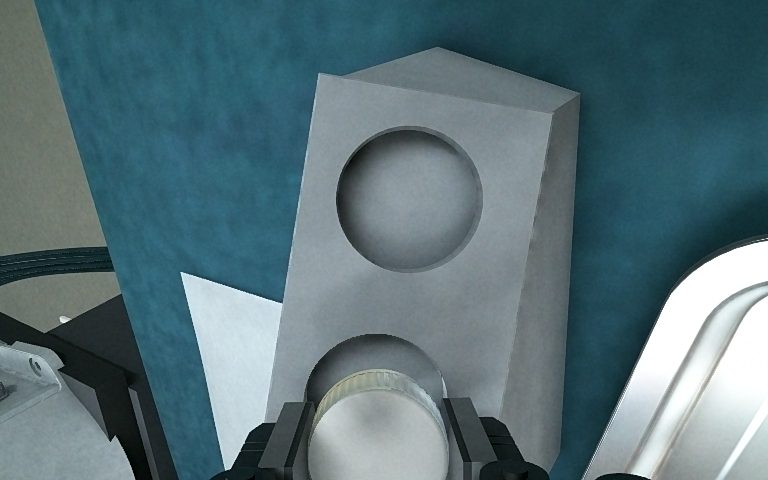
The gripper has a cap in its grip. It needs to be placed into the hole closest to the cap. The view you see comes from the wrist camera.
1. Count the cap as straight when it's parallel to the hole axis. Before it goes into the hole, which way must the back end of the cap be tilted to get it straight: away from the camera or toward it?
The back end must be tilted 2° away from the camera.

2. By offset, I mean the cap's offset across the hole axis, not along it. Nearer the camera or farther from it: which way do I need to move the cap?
Nearer the camera.
